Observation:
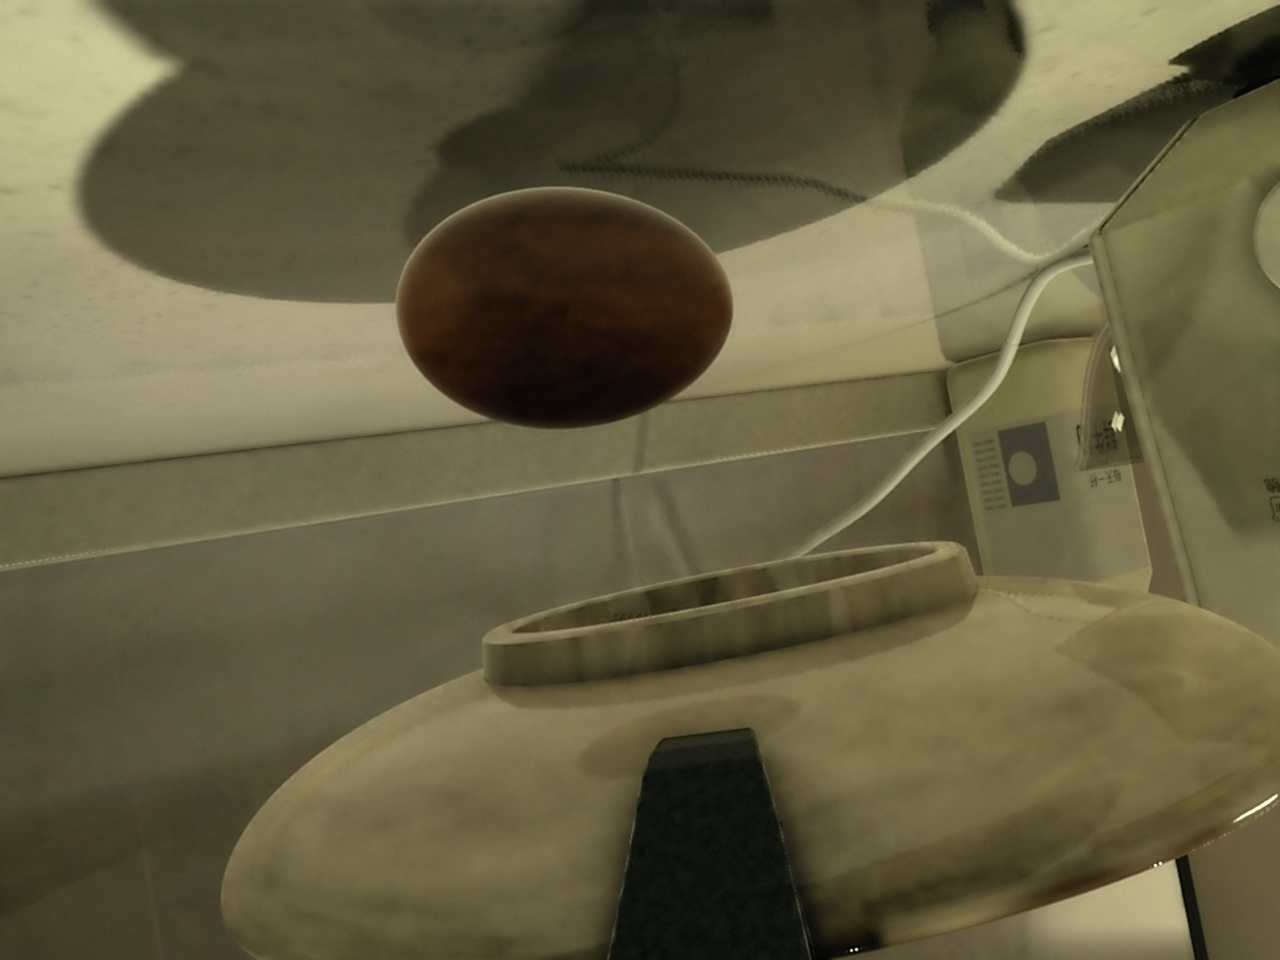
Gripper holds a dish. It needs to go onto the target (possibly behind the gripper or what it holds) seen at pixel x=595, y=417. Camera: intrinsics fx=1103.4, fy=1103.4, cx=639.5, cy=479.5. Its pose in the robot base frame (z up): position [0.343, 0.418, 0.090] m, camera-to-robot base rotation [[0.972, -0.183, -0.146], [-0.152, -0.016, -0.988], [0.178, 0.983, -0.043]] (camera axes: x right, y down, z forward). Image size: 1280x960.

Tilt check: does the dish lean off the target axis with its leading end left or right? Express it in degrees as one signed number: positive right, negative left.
-1
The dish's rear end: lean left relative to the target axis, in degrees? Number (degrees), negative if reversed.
-1
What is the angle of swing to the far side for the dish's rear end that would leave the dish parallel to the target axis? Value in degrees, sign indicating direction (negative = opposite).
0
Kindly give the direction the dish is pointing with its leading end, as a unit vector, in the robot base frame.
[-0.02, 0.01, -1.00]
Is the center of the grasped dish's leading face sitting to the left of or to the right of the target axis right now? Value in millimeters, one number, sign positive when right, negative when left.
+17.0
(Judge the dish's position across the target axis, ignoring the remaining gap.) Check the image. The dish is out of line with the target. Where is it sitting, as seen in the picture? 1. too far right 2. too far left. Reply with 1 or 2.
1
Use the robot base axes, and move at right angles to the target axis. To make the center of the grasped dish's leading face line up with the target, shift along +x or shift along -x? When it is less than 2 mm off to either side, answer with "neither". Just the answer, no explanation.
-x
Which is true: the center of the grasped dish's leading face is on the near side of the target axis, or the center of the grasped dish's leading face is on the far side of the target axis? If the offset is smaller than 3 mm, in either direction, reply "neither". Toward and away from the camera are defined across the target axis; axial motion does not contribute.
Far side
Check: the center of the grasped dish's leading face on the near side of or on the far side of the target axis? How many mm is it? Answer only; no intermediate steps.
5.5 mm to the far side
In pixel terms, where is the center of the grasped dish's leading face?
x=722, y=583
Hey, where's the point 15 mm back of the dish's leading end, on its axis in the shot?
x=738, y=665
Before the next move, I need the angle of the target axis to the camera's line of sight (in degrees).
84
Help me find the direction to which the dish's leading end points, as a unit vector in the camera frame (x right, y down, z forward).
[-0.19, -0.98, 0.04]
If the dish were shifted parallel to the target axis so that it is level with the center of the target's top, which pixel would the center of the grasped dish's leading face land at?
x=689, y=403
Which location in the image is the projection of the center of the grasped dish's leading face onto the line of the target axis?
x=628, y=602
